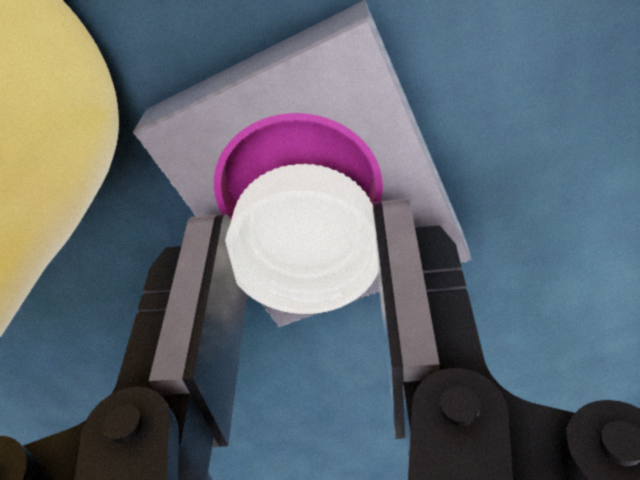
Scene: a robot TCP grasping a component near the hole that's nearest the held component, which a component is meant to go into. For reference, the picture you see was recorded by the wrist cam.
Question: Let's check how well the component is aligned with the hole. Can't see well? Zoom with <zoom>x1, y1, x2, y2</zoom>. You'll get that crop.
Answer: <zoom>150, 70, 470, 390</zoom>
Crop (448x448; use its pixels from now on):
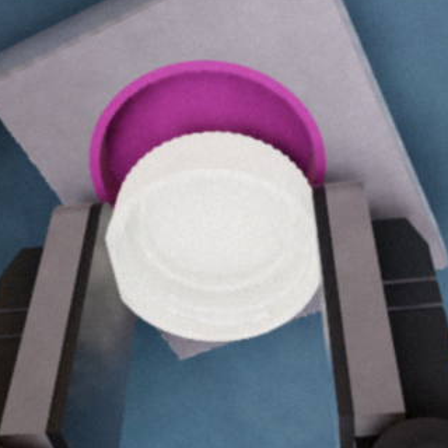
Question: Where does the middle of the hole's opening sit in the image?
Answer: (207, 170)
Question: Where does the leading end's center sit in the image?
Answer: (217, 215)
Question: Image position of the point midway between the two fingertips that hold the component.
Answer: (217, 273)
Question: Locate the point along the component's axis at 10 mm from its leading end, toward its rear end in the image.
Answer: (214, 258)
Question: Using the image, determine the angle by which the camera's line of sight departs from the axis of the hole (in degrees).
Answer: 32
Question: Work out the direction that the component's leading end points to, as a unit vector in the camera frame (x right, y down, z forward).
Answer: [0.02, -0.60, 0.80]
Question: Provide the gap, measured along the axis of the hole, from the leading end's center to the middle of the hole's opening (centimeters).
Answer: 0.18
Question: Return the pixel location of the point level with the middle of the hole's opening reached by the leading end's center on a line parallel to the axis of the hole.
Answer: (217, 208)
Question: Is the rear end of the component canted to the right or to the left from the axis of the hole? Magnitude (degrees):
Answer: 1° left
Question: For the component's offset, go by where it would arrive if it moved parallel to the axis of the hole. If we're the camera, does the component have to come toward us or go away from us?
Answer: toward us
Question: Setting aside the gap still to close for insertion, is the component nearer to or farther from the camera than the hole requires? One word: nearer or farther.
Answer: farther
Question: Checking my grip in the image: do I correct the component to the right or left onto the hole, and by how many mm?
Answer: Left, 1.7 mm
